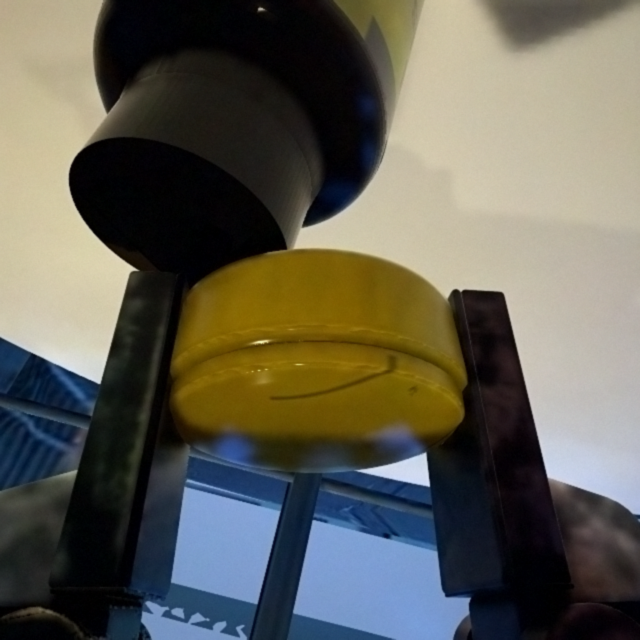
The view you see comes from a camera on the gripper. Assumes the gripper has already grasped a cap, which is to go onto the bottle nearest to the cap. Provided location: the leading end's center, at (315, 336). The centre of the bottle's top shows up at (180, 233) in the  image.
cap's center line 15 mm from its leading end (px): (315, 434)
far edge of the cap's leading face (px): (282, 389)
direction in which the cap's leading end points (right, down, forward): [0.00, -0.85, 0.53]
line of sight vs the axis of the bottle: 56°
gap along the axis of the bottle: 5.8 mm
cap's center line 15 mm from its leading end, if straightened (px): (289, 431)
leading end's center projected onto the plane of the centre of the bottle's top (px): (324, 304)
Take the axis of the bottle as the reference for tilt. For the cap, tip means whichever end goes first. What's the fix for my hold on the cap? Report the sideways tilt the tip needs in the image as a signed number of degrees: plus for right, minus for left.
13°
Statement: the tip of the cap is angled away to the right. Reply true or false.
false
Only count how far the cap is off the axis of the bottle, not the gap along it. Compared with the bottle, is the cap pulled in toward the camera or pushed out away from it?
Pushed out
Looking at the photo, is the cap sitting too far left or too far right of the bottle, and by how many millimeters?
Too far right, 23.3 mm
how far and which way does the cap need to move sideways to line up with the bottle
23.3 mm left
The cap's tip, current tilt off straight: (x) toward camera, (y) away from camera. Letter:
y
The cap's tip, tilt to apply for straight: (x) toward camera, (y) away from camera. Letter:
x
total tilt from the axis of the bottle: 14°
